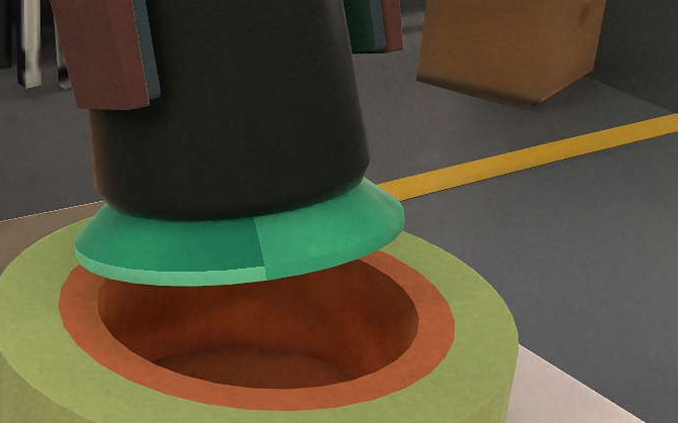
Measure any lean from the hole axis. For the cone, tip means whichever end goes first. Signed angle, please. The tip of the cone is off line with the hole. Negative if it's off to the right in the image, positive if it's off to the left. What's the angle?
-10°
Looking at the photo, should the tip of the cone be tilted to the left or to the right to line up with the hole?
To the left.
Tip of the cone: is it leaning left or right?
Right.
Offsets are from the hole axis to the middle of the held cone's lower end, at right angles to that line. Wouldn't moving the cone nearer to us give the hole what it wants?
No
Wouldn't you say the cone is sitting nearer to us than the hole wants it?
Yes
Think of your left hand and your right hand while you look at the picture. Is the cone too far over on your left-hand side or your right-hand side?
It's too far over on the left-hand side.
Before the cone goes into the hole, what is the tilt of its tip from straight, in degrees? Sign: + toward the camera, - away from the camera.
+10°
